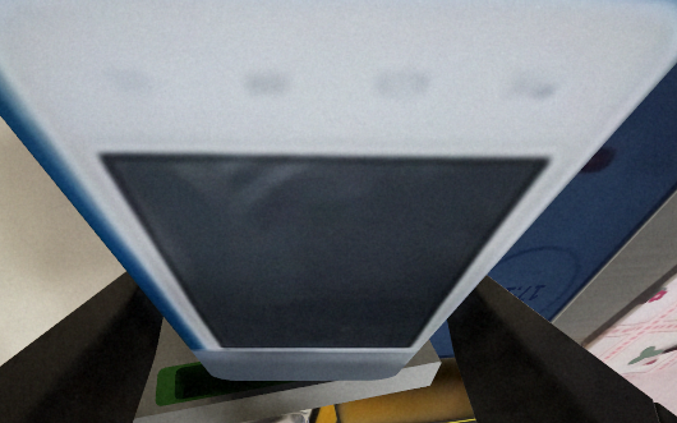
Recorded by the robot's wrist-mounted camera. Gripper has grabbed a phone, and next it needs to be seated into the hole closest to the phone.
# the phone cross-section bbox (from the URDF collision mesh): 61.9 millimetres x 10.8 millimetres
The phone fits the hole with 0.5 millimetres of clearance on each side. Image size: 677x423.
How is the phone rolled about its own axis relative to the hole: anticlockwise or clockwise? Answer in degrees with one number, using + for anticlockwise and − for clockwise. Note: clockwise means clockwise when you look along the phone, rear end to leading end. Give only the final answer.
-11

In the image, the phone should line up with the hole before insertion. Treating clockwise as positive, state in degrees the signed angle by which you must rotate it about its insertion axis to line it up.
-11°

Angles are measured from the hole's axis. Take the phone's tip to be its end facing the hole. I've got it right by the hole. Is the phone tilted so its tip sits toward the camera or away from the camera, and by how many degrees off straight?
Tip away from the camera, 15°

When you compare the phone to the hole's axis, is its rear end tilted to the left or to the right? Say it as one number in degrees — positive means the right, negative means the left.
-1

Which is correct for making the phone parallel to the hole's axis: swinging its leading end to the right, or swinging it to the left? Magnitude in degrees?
Left, 1 degree

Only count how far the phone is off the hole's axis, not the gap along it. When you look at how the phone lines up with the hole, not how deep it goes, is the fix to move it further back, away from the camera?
Yes

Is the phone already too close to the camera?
Yes

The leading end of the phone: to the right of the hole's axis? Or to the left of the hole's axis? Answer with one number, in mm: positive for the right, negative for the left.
+13.0

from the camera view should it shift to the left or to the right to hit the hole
to the left
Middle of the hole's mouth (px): (266, 367)
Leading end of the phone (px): (304, 366)
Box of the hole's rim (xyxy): [174, 339, 357, 400]
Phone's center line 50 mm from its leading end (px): (306, 308)
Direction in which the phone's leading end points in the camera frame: [-0.02, 0.53, 0.85]
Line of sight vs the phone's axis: 15 degrees
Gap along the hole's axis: 2.1 mm
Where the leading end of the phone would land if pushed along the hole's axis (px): (303, 369)
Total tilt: 15 degrees
